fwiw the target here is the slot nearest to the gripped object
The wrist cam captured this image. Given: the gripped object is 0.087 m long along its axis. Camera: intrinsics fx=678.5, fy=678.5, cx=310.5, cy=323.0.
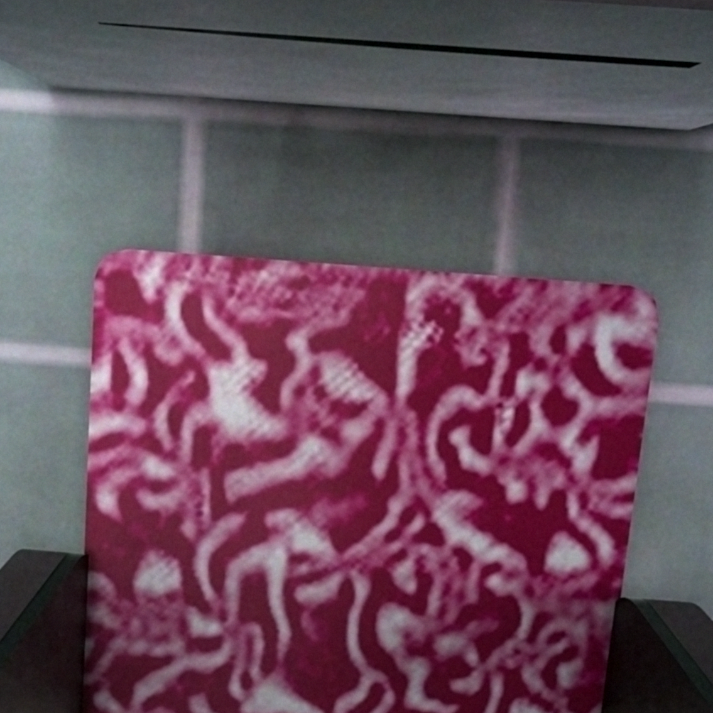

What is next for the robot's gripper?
Shift the gripped object 1.7 mm to the far side. Then guide it straight in.

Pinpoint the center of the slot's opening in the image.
(397, 45)

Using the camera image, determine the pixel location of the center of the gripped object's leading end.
(377, 266)

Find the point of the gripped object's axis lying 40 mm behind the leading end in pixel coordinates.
(347, 644)

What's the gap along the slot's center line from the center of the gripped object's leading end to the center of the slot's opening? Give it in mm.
21.5 mm

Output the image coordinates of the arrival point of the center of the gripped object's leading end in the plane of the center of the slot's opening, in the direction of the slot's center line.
(395, 40)

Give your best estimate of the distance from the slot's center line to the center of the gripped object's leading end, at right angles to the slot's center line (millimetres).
1.7 mm
